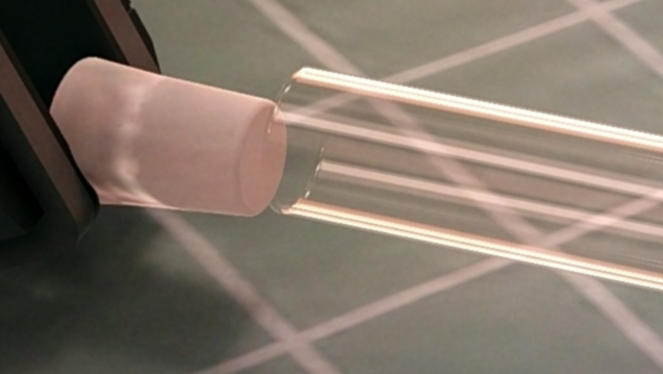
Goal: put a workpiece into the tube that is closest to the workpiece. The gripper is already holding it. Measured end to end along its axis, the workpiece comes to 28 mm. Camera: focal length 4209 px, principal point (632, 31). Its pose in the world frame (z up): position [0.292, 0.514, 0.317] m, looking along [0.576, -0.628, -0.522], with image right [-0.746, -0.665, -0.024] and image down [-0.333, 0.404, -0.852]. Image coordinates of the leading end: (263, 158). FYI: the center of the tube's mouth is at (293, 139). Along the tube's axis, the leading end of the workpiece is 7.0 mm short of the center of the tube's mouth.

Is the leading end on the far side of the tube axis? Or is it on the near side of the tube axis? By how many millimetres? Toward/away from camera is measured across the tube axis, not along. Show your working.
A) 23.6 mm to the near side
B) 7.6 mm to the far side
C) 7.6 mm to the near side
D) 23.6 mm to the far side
Leading end at (263, 158), tube at (293, 139)
Gap along the axis ≈ 7.0 mm
Pushed straight in, it lands at (310, 168)
Its miss has a component of 22.4 px to the far side
Scale that way ≈ 2.94 px/mm
Offset = 22.4 / 2.94 = 7.6 mm
Answer: B

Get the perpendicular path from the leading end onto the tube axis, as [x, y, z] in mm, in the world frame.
[-1.4, 3.9, 7.2]

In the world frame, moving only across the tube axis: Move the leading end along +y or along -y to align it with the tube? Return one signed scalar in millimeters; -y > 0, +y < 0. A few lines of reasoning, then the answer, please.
Move toward the bottom of the picture ≈ -3.4 mm, along [-0.20, 0.55, -0.81]
Move to the far side ≈ -7.6 mm, along [0.28, -0.76, -0.59]
y: -3.4 × 0.55 + -7.6 × -0.76 = 3.9 mm
Answer: -3.9

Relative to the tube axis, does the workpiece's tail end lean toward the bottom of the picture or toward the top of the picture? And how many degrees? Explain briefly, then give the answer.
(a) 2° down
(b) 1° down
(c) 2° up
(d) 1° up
Leading end at (263, 158)
20 mm back along its center line: (130, 137)
If it were straight, that would be at (130, 131)
The difference has a component of 5.3 px toward the bottom of the picture
At about 7.37 px/mm, that's 5.3 / 7.37 = 0.7 mm
Its tail end leans asin(0.7 / 20) = 2° that way, so its leading end points toward the top of the picture
Answer: a

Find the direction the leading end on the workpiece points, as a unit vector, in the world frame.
[-0.93, -0.36, 0.04]

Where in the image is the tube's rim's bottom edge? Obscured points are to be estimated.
(279, 206)

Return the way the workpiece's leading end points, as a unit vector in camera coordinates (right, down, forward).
[0.93, 0.14, -0.33]

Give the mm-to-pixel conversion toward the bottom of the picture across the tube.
7.6
